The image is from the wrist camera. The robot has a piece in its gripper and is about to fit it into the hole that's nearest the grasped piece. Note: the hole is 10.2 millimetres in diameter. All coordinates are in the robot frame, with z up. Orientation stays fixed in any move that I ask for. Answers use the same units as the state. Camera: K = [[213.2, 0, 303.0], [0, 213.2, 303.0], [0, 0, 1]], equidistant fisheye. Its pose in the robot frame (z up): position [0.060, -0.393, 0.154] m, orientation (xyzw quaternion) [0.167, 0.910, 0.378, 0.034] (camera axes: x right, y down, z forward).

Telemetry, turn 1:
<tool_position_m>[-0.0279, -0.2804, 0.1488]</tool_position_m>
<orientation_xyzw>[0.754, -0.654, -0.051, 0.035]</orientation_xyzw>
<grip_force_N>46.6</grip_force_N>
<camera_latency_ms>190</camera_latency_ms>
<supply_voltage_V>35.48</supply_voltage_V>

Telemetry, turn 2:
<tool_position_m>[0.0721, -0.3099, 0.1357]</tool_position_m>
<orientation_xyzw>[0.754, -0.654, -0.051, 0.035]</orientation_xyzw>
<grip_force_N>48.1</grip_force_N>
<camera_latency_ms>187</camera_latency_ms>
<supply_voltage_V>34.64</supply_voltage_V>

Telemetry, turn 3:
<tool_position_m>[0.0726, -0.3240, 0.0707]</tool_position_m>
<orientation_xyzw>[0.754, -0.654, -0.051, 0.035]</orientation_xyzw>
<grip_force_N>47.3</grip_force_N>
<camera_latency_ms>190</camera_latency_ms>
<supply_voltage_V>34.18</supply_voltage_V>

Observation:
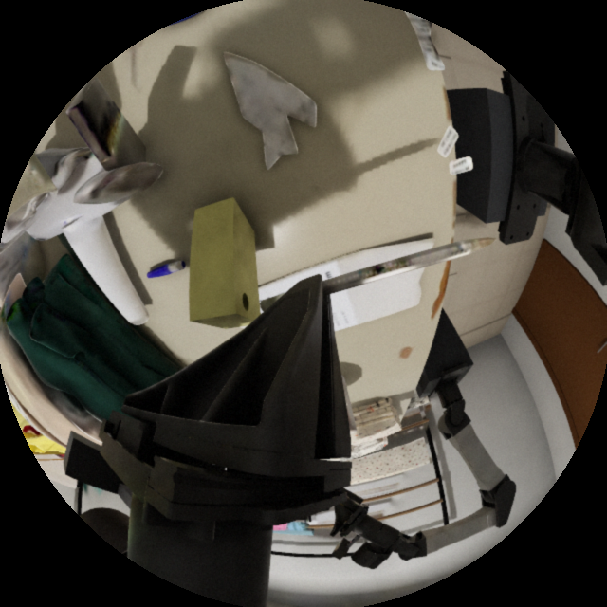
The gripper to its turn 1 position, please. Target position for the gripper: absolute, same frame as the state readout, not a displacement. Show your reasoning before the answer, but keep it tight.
Now at [0.0726, -0.3240, 0.0707]
Move by [-0.1005, 0.0436, 0.0781]
x: 0.0726 - 0.1005 = -0.0279
y: -0.3240 + 0.0436 = -0.2804
z: 0.0707 + 0.0781 = 0.1488
Final answer: [-0.0279, -0.2804, 0.1488]

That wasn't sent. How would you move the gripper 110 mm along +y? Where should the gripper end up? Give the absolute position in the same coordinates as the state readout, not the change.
[0.0726, -0.2140, 0.0707]

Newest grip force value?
47.3 N
